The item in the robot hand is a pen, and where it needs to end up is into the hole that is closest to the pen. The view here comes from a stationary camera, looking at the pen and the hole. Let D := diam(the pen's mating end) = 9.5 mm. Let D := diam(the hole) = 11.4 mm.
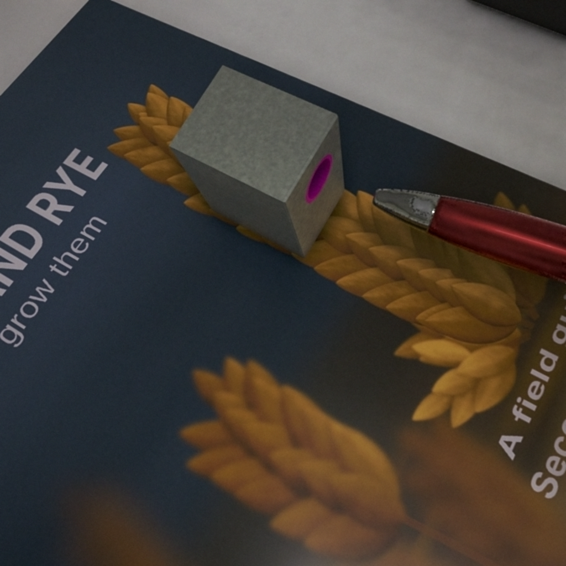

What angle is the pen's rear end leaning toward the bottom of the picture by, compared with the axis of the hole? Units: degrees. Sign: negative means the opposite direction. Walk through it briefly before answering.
Leading end at (374, 196)
30 mm back along its center line: (493, 232)
If it were straight, that would be at (486, 248)
The difference has a component of 17.2 px toward the top of the picture
At about 4.28 px/mm, that's 17.2 / 4.28 = 4.0 mm
Its rear end leans asin(4.0 / 30) = 8° that way, so its leading end points toward the bottom of the picture
So: -8
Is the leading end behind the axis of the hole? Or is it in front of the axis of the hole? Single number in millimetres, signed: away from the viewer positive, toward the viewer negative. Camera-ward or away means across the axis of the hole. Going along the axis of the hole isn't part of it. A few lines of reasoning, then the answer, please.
Leading end at (374, 196), hole at (319, 179)
Gap along the axis ≈ 15.4 mm
Pushed straight in, it lands at (321, 171)
Its miss has a component of 1.1 px toward the viewer
Scale that way ≈ 1.08 px/mm
Offset = 1.1 / 1.08 = 1.0 mm
So: -1.0
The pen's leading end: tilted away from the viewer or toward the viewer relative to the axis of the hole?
toward
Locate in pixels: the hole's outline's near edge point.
(313, 176)
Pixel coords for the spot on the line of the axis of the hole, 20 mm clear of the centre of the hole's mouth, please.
(387, 211)
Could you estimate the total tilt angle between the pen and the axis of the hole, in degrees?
9
